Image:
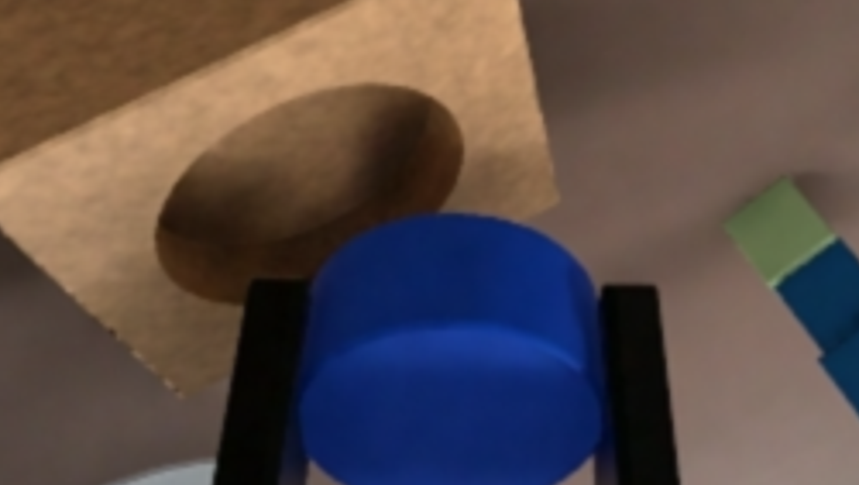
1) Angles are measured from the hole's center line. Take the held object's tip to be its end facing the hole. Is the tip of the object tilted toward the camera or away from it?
away

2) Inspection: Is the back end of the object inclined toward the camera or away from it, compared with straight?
The back end is inclined 16° toward the camera.

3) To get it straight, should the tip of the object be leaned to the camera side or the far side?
Lean it 16° to the camera side.

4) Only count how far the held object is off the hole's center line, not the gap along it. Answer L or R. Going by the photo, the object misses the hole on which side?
R

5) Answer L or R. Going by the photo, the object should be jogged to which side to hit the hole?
L

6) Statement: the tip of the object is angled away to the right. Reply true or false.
true

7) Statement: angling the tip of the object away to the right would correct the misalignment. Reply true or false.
false

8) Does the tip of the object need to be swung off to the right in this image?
No.

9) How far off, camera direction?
20 mm too far from the camera.
